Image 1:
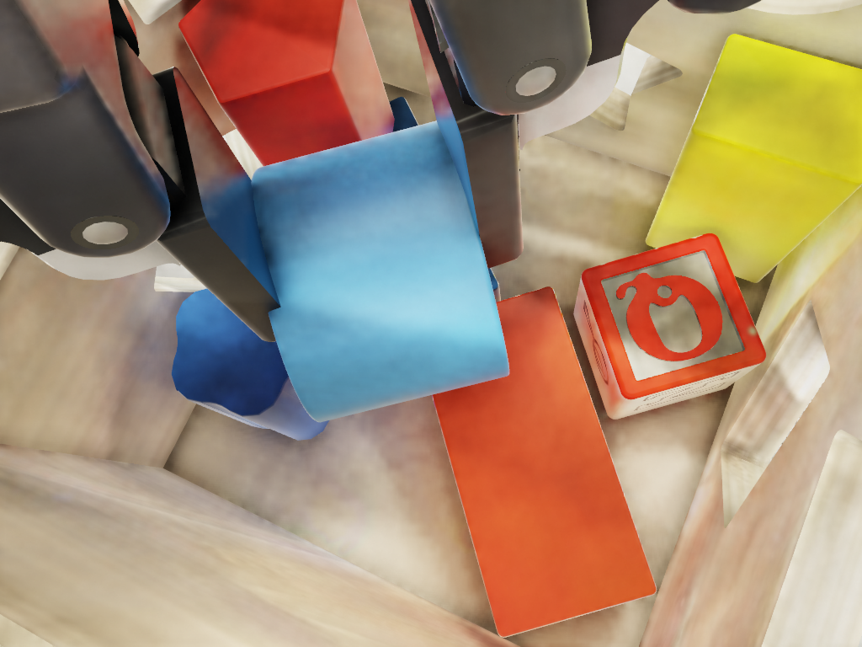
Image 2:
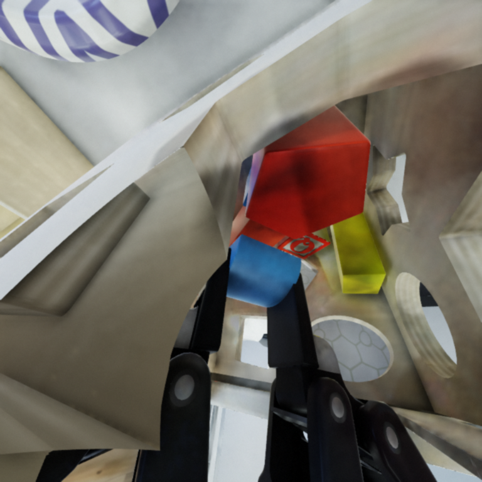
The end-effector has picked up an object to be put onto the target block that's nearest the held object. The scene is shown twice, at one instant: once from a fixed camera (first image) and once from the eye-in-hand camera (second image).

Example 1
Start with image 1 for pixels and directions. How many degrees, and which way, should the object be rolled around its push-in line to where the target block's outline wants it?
3° counterclockwise.
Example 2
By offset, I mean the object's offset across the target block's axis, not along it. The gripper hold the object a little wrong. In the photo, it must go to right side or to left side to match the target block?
Right side
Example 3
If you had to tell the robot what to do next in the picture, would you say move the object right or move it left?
I'd say move it right.
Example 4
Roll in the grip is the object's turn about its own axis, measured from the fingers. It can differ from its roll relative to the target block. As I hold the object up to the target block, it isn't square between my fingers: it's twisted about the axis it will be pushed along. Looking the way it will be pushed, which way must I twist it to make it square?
Counterclockwise
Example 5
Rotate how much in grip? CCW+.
+4°
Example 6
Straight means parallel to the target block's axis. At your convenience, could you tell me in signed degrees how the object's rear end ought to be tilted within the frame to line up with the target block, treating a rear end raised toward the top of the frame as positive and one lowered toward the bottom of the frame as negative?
+3°
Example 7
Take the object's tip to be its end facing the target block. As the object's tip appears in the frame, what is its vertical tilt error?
Tip tilted up
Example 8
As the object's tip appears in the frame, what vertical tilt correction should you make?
Tip tilted down
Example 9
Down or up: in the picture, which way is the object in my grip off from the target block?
up
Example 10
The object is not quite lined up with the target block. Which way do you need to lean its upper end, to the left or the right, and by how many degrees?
To the left, 2°
